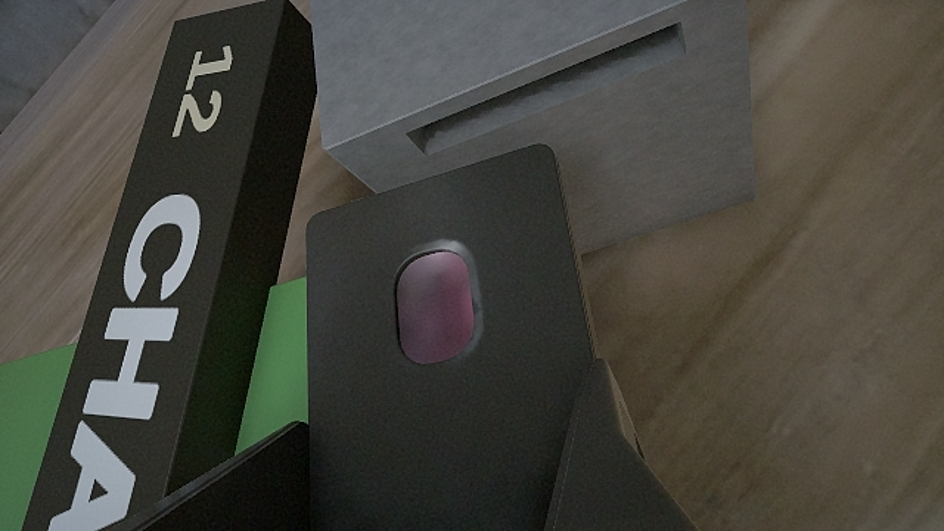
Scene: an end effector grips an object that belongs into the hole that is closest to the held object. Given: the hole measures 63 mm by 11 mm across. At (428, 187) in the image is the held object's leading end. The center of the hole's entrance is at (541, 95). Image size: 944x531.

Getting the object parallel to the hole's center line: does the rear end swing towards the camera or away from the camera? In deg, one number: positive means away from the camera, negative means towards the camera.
0

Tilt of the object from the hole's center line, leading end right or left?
right

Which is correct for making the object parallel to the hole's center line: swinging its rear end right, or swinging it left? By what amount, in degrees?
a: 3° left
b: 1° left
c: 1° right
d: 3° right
d

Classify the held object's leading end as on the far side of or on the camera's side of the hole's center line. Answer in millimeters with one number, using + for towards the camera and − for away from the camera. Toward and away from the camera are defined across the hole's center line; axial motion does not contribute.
-9.2

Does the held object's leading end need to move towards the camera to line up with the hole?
yes
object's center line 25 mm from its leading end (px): (438, 288)
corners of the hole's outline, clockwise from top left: (404, 133), (681, 21), (687, 54), (426, 156)
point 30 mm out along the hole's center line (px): (572, 212)
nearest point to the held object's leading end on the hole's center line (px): (552, 137)
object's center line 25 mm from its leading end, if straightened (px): (444, 287)
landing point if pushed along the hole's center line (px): (422, 146)
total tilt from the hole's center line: 3°
